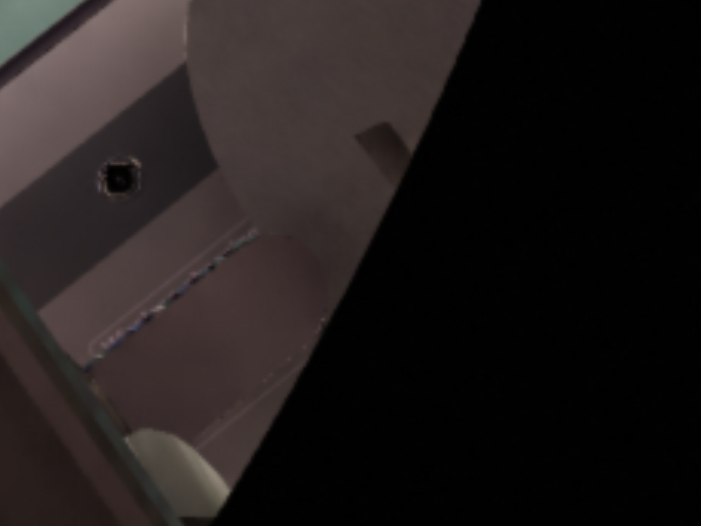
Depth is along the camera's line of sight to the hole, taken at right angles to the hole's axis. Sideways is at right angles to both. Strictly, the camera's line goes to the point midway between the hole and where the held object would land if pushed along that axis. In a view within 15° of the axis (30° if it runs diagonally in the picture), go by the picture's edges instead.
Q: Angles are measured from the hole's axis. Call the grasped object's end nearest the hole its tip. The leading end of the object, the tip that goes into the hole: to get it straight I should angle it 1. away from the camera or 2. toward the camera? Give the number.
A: 1
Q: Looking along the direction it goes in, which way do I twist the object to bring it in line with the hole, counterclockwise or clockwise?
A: Twist it 8° counterclockwise.
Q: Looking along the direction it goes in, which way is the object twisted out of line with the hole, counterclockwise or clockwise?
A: It's twisted 8° clockwise out of line.
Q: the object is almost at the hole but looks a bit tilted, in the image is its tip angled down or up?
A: its tip is angled down.
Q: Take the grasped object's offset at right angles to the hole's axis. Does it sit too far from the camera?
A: Yes.
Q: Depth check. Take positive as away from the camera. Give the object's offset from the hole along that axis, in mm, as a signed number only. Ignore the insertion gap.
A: +11
